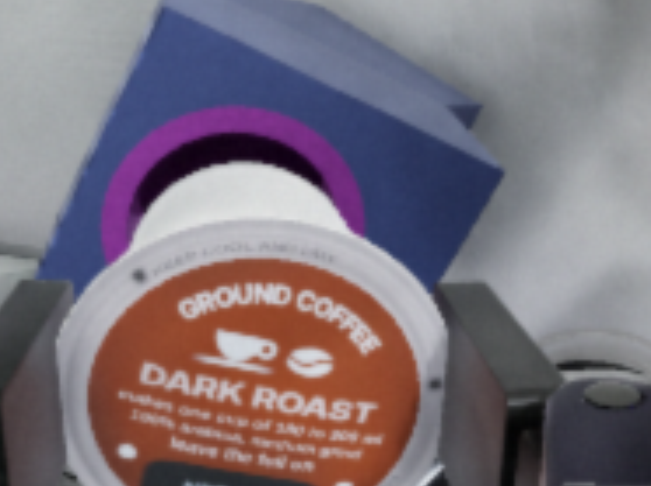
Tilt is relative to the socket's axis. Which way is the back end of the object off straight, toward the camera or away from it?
Toward the camera, by 2.8°.
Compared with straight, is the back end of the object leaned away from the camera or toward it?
Toward the camera
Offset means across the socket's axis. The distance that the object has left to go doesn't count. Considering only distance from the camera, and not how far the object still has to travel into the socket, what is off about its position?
It is too close to the camera
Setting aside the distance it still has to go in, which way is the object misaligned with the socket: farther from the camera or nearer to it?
Nearer
